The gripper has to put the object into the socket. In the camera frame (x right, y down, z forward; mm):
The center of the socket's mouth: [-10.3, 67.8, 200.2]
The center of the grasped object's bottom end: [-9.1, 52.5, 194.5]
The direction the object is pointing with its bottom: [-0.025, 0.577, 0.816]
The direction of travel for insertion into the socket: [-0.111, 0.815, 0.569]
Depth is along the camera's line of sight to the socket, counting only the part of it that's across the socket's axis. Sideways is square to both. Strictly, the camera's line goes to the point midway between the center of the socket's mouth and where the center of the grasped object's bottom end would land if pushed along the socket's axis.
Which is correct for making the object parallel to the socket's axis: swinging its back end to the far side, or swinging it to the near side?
far side
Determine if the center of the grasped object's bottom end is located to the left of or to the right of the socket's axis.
left
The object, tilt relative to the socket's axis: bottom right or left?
right
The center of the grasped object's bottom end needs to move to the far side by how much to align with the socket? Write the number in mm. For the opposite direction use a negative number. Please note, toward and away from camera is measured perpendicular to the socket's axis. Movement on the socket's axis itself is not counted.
-4.0
